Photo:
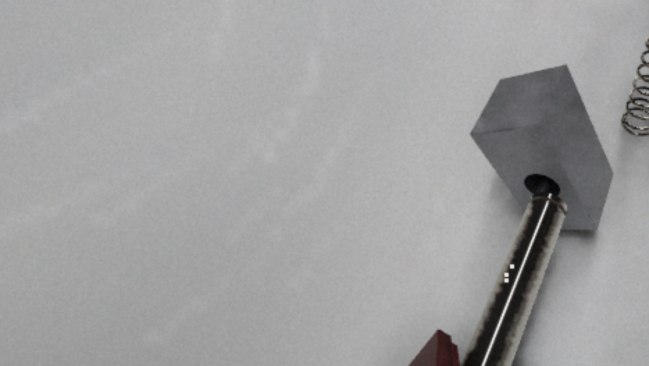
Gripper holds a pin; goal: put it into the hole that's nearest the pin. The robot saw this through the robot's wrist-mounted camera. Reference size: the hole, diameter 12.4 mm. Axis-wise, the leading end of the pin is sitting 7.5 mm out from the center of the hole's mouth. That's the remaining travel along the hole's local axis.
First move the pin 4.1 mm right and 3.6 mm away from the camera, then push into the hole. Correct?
Not yet. That move goes the wrong way. Shift the pin 4.1 mm left and 3.6 mm away from the camera. Then push it straight in.
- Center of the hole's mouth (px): (541, 186)
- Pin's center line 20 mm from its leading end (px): (527, 257)
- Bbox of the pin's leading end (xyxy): [531, 191, 567, 215]
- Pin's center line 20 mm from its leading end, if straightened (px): (528, 258)
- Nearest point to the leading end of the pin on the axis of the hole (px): (534, 204)
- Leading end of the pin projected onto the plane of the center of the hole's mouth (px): (556, 185)
